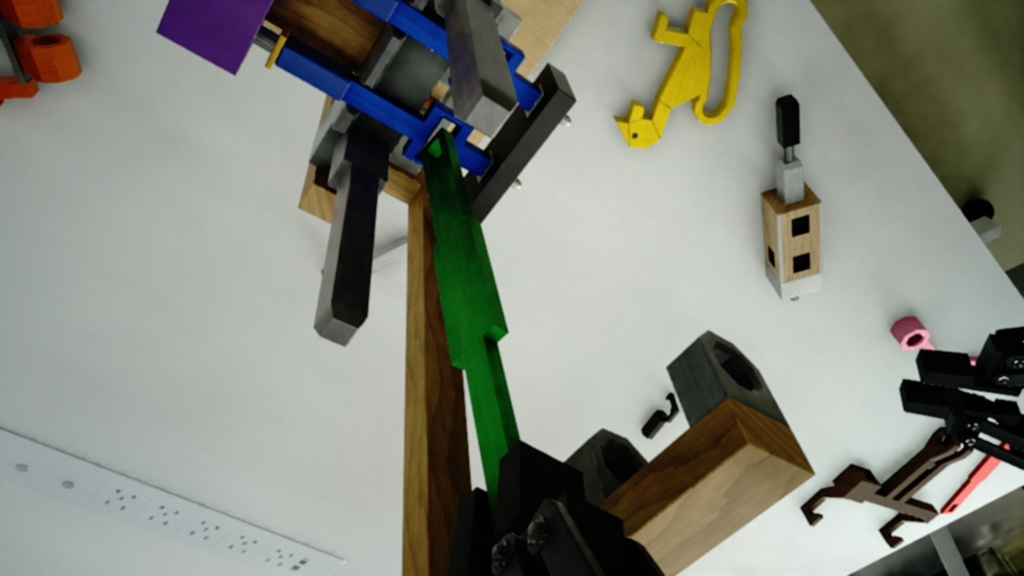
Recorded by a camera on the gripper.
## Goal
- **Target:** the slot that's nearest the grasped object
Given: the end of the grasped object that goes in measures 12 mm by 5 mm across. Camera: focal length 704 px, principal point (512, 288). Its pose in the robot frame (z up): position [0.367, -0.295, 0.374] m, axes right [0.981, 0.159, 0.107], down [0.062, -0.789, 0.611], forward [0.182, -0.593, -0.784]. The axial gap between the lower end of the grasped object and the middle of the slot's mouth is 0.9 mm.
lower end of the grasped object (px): (435, 137)
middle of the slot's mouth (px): (438, 142)
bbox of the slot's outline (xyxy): [416, 117, 460, 166]
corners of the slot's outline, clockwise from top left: (442, 117), (460, 127), (433, 166), (416, 157)
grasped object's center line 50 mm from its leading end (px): (453, 222)
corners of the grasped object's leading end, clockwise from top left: (441, 124), (448, 129), (430, 150), (423, 145)
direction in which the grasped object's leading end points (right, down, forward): [-0.18, -0.65, 0.74]
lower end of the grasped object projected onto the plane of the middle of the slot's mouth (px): (435, 136)
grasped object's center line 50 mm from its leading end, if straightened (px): (439, 214)
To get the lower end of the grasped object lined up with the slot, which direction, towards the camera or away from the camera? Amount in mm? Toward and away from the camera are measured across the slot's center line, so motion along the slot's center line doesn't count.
away, 2 mm
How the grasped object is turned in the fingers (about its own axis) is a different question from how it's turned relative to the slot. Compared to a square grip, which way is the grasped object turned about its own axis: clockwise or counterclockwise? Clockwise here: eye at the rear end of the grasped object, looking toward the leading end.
clockwise
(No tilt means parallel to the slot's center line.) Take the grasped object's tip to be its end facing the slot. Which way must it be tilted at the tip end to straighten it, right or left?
right
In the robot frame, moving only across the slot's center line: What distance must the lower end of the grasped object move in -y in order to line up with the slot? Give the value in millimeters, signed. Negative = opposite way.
2
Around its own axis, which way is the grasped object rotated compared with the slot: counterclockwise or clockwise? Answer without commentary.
clockwise
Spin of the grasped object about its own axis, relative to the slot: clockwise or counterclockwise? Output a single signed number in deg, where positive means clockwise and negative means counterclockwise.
7
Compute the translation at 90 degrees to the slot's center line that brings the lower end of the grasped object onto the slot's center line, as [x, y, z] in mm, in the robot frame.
[1.0, -2.1, 0.0]
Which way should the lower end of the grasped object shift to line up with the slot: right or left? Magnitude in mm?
right, 1 mm
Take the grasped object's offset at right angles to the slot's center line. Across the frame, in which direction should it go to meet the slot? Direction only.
right
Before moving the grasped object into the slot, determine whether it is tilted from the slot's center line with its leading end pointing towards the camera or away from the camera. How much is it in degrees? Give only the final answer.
towards, 3°
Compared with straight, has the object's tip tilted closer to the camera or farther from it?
Closer to the camera.
